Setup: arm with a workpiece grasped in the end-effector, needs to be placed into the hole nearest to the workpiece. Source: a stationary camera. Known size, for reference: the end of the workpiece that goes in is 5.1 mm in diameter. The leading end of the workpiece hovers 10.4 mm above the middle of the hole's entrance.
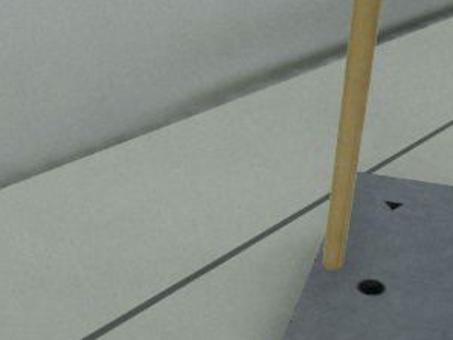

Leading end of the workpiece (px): (332, 264)
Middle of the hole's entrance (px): (371, 287)
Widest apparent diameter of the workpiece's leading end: 21 px
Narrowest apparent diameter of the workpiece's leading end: 14 px
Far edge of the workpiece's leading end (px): (333, 258)
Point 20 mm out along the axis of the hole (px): (378, 220)
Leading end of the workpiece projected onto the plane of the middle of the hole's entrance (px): (330, 299)
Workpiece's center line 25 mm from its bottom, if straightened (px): (339, 172)
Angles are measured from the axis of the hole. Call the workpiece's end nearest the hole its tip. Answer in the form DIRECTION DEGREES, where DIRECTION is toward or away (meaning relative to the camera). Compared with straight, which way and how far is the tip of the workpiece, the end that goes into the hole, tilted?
away 9
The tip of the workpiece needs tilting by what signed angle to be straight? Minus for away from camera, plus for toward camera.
+9°
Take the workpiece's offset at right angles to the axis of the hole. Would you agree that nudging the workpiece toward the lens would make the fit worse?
Yes
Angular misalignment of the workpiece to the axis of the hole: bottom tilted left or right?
Left
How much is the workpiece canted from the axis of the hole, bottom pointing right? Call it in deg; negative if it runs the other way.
-3
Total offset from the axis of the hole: 12 mm
